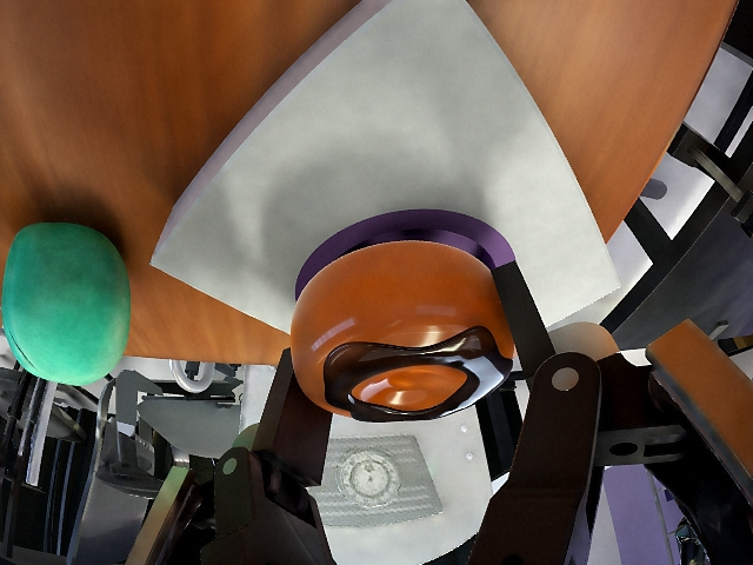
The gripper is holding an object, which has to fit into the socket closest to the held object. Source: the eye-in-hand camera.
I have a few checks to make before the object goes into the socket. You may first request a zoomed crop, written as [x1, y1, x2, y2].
[180, 20, 600, 440]
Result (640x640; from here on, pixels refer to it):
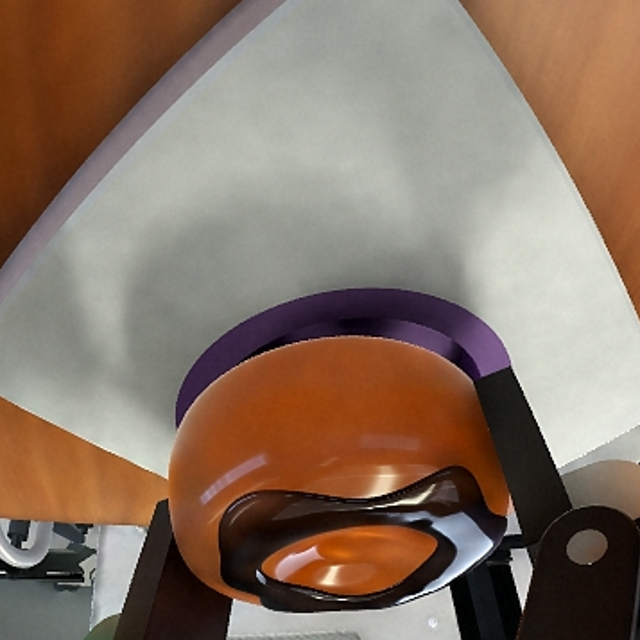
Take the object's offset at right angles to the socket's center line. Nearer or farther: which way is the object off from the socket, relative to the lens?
Nearer
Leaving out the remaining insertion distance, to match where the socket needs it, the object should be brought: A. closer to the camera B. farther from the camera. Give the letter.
B
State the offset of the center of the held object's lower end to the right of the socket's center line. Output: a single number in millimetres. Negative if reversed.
-4
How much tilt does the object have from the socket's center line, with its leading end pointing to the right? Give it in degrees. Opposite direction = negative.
0.1
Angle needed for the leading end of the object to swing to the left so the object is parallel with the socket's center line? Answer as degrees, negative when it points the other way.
0.1
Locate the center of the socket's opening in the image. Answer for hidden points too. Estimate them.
(348, 421)
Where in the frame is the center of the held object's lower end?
(332, 441)
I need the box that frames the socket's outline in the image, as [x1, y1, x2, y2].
[208, 317, 483, 493]
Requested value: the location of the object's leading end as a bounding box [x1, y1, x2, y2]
[180, 329, 478, 515]
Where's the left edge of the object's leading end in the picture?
(186, 464)
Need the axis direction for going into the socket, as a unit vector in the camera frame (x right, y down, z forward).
[-0.09, -0.76, 0.64]
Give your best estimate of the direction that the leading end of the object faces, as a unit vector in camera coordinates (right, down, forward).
[-0.08, -0.76, 0.65]
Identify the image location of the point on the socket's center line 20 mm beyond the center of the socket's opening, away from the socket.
(361, 499)
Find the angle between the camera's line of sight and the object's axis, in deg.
54.3 degrees
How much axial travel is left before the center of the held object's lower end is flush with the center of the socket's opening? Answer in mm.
13 mm
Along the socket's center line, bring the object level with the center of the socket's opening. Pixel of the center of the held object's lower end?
(324, 388)
